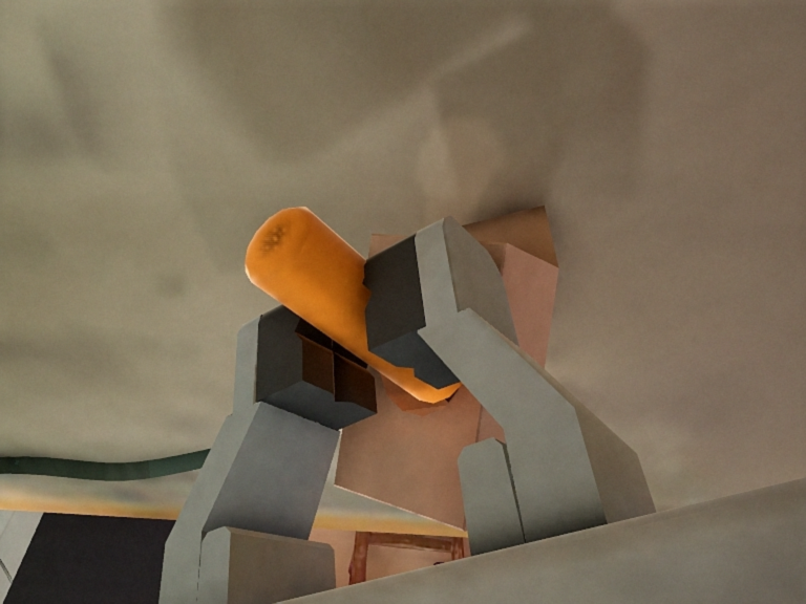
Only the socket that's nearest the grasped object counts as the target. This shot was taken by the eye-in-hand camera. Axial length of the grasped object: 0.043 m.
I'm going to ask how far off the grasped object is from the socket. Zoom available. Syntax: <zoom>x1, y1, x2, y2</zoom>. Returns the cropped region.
<zoom>260, 230, 580, 550</zoom>
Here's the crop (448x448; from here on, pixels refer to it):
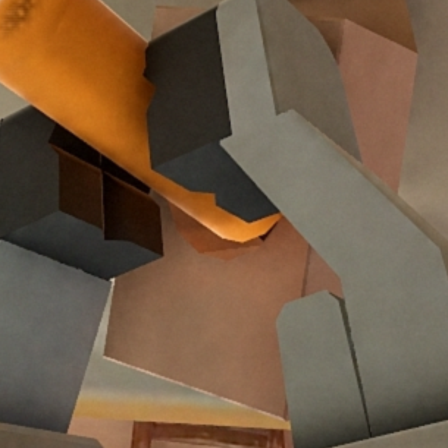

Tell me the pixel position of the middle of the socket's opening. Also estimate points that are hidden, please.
(222, 193)

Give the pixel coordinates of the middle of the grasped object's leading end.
(255, 200)

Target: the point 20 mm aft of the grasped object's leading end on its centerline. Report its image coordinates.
(161, 126)

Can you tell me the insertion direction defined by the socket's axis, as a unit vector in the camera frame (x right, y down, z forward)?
[0.51, 0.09, 0.86]

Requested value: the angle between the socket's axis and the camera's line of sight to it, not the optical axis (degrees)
29.0

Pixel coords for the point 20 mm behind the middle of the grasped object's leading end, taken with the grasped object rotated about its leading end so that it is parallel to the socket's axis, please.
(173, 202)

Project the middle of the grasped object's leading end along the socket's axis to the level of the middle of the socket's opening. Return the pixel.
(263, 200)

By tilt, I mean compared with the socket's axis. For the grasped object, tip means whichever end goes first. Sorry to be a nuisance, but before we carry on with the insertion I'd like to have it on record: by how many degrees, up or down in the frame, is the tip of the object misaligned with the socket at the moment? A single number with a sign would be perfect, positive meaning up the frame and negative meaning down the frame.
-25.9°

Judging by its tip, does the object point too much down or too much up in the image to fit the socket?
down

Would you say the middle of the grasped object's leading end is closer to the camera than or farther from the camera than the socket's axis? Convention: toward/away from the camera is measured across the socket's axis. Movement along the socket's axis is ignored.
Closer

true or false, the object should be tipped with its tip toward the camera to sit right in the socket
false

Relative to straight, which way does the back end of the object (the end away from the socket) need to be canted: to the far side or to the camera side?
Camera side
